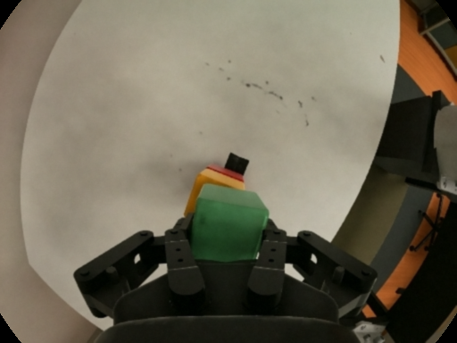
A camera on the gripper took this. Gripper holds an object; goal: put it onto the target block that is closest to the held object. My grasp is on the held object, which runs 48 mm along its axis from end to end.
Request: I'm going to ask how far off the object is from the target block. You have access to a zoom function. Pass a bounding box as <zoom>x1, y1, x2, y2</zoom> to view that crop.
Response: <zoom>150, 140, 310, 300</zoom>
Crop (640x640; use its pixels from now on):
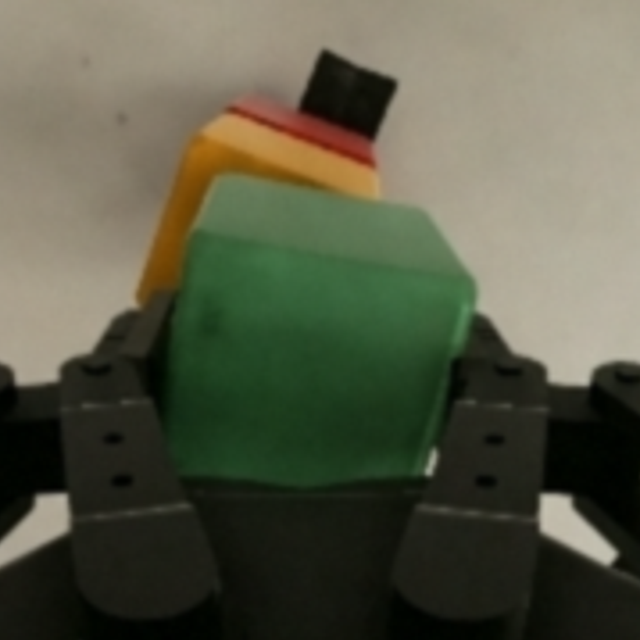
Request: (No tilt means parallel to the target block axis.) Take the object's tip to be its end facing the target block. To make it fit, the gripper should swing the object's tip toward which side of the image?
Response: Right
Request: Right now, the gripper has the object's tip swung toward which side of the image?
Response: Left
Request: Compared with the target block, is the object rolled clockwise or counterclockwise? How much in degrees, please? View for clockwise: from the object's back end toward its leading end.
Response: counterclockwise, 10.0°
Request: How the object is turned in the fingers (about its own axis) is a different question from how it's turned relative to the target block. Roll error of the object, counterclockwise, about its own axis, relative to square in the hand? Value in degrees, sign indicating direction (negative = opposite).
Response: -10.8
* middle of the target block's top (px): (251, 263)
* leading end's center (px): (304, 290)
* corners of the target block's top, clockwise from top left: (191, 133), (384, 209), (309, 381), (130, 310)
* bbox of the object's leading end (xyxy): [185, 168, 430, 396]
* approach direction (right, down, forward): [0.05, -0.13, 0.99]
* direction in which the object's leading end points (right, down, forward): [-0.03, -0.15, 0.99]
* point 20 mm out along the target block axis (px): (239, 293)
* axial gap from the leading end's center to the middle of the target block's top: 7.5 mm
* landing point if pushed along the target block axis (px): (306, 279)
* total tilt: 4.8°
